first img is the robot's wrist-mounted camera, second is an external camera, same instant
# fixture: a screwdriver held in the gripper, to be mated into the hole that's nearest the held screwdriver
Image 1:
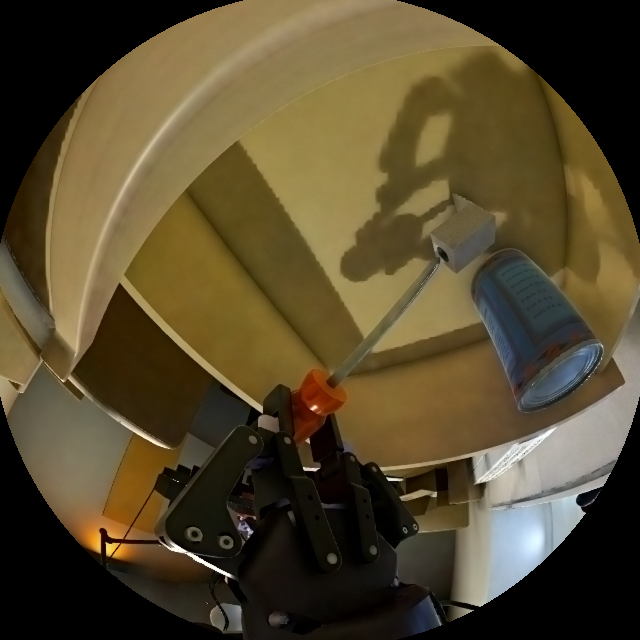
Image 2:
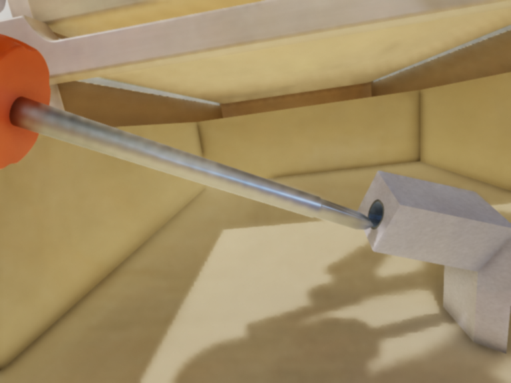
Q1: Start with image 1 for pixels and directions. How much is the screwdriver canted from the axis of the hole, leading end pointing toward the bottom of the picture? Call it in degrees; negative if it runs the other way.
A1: -14
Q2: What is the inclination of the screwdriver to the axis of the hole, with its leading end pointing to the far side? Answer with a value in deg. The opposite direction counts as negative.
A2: 1
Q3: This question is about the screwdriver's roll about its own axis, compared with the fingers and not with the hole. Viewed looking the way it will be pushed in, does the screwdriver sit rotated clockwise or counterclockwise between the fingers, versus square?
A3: clockwise
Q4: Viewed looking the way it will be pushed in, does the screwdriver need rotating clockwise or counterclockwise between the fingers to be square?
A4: counterclockwise
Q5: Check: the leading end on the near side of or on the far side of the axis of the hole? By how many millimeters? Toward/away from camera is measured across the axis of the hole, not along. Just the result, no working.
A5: far side, 4 mm
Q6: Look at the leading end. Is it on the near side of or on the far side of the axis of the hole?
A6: far side
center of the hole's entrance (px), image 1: (442, 254)
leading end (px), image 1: (439, 257)
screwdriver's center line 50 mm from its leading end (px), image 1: (387, 322)
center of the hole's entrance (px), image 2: (375, 214)
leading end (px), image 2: (372, 225)
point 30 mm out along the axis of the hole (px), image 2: (287, 196)
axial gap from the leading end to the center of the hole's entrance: 1 mm
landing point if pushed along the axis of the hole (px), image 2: (376, 225)
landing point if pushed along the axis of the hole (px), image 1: (441, 256)
